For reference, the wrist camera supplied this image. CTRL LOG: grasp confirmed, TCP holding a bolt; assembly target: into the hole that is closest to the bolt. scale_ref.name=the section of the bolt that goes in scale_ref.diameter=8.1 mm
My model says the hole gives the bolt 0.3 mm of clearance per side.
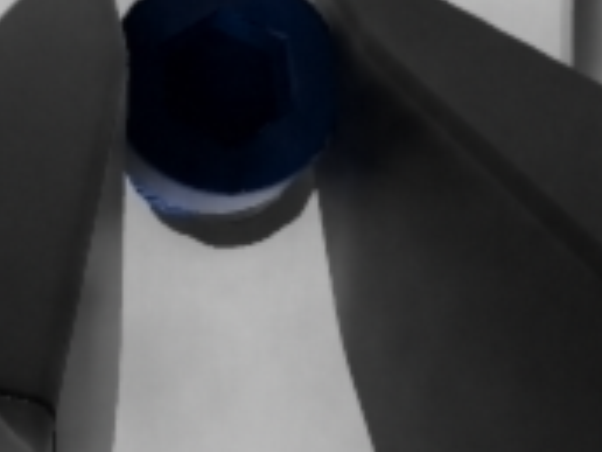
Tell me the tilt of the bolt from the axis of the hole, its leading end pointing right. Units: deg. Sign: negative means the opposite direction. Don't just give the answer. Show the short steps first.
Leading end at (180, 153)
20 mm back along its center line: (210, 102)
If it were straight, that would be at (175, 237)
The difference has a component of 33.3 px right
At about 17.48 px/mm, that's 33.3 / 17.48 = 1.9 mm
Its tail end leans asin(1.9 / 20) = 5° that way, so its leading end points left
So: -5
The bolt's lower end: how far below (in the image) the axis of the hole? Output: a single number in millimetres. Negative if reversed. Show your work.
Leading end at (180, 153), hole at (225, 162)
Gap along the axis ≈ 3.4 mm
Pushed straight in, it lands at (181, 142)
Its miss has a component of 19.6 px up in the image
Scale that way ≈ 14.1 px/mm
Offset = 19.6 / 14.1 = 1.4 mm
So: -1.4
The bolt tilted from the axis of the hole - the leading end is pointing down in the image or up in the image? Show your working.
Leading end at (180, 153)
20 mm back along its center line: (210, 102)
If it were straight, that would be at (175, 237)
The difference has a component of 128.8 px up in the image
At about 16.99 px/mm, that's 128.8 / 16.99 = 7.6 mm
Its tail end leans asin(7.6 / 20) = 22° that way, so its leading end points down in the image
So: down
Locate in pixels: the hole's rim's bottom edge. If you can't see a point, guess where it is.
(224, 224)
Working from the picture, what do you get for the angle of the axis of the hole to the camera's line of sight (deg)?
14
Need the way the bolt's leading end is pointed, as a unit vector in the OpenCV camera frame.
[0.01, 0.26, 0.97]
